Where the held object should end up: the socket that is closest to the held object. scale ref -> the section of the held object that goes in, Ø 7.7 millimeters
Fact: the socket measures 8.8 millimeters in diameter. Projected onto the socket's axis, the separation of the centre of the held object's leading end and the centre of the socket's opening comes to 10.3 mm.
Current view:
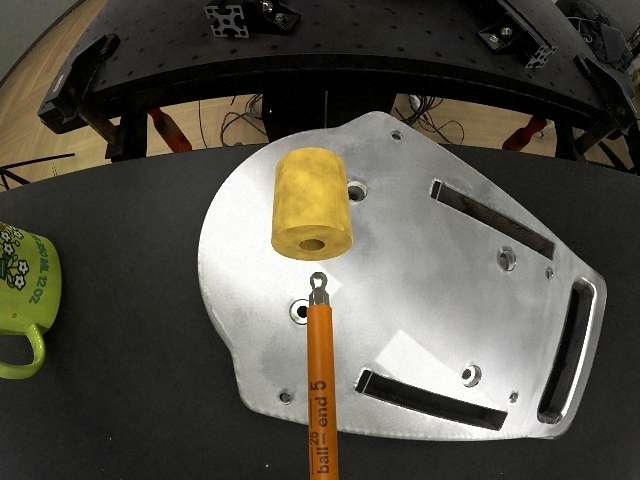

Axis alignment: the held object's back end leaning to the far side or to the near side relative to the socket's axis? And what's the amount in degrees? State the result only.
near side, 5°

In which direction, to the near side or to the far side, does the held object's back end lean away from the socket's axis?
near side

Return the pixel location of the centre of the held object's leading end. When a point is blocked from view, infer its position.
(318, 273)

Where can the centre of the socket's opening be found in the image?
(311, 245)

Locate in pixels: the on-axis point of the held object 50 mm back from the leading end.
(323, 434)

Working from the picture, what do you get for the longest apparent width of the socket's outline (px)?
26 px

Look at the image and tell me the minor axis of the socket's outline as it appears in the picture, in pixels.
11 px

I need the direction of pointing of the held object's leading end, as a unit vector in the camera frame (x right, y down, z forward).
[-0.03, -0.85, 0.53]

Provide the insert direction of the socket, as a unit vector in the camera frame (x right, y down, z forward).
[-0.03, -0.89, 0.46]

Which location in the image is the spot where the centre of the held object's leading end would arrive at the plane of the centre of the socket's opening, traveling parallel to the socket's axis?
(317, 245)

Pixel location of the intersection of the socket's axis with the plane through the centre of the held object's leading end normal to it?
(312, 273)
